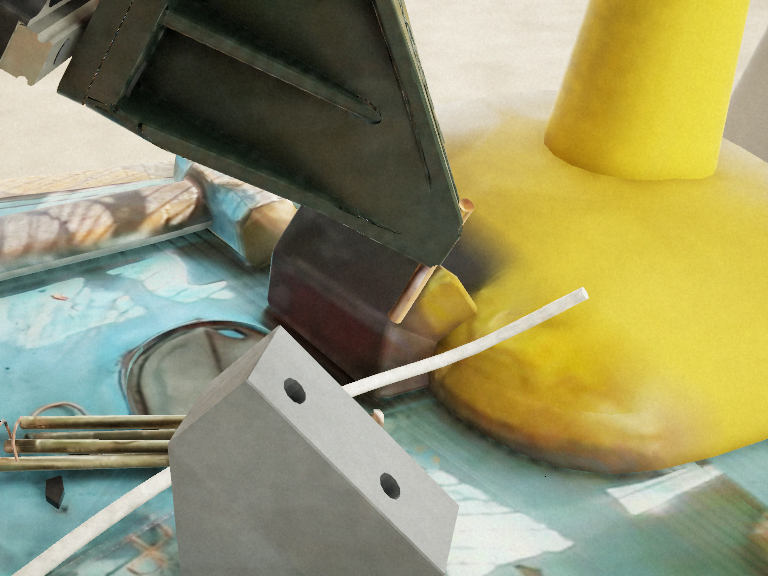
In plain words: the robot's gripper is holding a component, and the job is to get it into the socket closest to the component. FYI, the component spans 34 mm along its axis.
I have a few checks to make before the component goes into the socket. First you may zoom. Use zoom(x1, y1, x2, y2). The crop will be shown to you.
zoom(200, 250, 440, 490)
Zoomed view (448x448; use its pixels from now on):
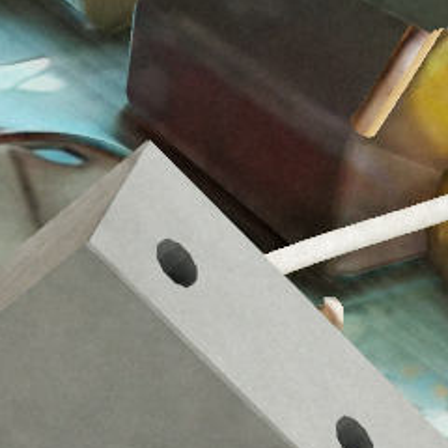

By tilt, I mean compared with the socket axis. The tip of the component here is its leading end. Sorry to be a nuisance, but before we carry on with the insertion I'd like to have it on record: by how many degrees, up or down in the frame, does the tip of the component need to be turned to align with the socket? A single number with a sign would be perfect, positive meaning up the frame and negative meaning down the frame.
+17.4°

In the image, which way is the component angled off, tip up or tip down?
Tip down

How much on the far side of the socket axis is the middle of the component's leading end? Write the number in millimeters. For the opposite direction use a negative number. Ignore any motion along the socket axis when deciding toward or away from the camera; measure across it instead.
7.3

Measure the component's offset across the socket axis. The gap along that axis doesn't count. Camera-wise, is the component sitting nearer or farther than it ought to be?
farther

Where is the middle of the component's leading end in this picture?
(361, 128)

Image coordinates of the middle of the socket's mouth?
(176, 262)

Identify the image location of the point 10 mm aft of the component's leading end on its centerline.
(401, 65)

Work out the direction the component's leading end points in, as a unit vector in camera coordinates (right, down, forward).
[-0.48, 0.77, 0.41]

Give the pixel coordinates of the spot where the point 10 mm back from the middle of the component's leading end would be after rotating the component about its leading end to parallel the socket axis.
(420, 82)

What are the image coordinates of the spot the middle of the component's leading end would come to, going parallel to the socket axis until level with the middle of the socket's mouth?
(205, 251)
